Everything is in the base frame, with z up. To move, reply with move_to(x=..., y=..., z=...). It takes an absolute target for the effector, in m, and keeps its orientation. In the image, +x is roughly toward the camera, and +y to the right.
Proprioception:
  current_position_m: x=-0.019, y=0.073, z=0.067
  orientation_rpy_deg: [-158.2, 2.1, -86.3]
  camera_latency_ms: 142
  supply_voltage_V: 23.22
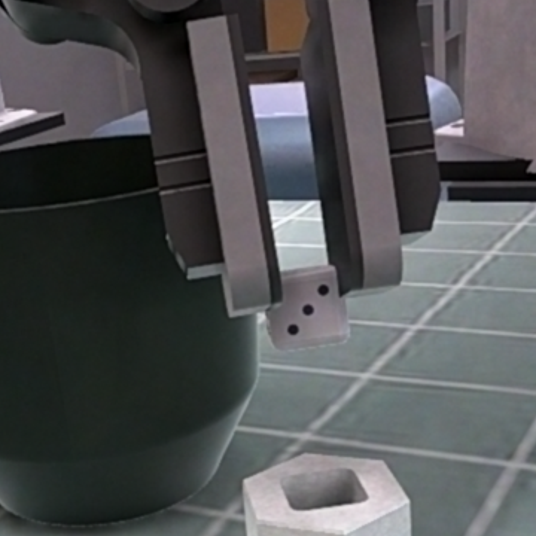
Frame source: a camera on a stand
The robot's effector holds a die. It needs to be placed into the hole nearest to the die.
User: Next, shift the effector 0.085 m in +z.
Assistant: move_to(x=-0.019, y=0.073, z=0.152)
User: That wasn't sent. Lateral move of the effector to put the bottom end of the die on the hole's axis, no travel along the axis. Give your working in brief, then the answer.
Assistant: Now at x=-0.019, y=0.073, z=0.067
Move by x=0.002, y=0.001, z=0.000
x: -0.019 + 0.002 = -0.017
y: 0.073 + 0.001 = 0.074
z: 0.067 + 0.000 = 0.067
Answer: move_to(x=-0.017, y=0.074, z=0.067)
